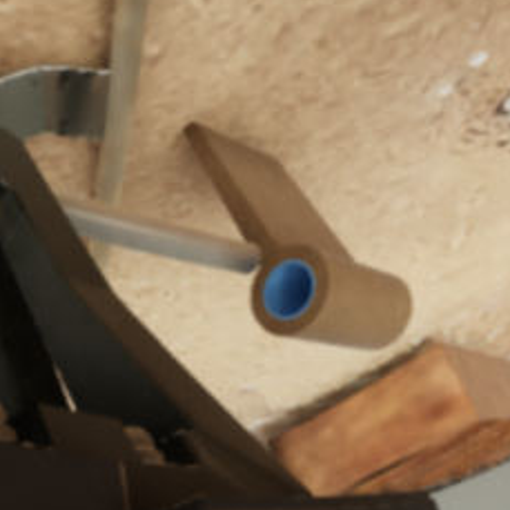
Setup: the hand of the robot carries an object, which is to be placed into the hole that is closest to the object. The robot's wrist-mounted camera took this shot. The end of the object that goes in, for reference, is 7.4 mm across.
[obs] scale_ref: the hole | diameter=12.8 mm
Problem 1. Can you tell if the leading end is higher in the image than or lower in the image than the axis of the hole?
higher

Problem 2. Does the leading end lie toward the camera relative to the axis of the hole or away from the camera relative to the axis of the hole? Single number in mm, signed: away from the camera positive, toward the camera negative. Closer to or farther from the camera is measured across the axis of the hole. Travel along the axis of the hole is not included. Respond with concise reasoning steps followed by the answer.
Leading end at [250, 259], hole at [288, 289]
Gap along the axis ≈ 6.3 mm
Pushed straight in, it lands at [266, 263]
Its miss has a component of 29.8 px away from the camera
Scale that way ≈ 3.39 px/mm
Offset = 29.8 / 3.39 = 8.8 mm
Answer: 8.8
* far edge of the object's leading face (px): [239, 255]
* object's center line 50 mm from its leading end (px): [88, 218]
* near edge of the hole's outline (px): [310, 296]
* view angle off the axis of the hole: 35°
